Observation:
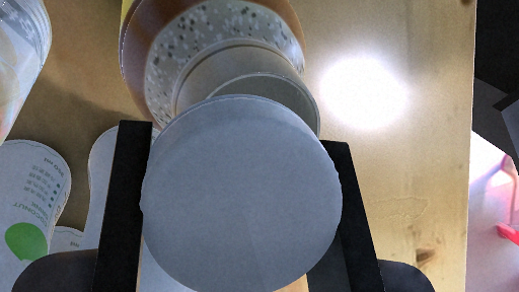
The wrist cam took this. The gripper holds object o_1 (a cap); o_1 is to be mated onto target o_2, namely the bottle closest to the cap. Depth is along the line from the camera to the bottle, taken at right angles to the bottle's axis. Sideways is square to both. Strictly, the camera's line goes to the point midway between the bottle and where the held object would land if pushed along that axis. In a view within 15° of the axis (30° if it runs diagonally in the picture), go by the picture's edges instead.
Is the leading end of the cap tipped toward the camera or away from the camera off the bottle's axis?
Away
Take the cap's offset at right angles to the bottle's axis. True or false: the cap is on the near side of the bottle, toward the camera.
False
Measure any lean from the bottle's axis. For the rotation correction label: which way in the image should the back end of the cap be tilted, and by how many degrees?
Right, 2°
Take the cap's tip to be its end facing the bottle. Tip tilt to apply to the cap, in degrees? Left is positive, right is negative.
+2°
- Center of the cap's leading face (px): (236, 181)
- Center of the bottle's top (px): (255, 135)
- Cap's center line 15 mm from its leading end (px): (244, 214)
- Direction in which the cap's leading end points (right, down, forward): [-0.15, -0.35, 0.93]
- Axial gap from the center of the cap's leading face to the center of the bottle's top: 10 mm
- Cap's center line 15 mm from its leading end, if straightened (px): (251, 222)
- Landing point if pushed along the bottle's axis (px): (228, 159)
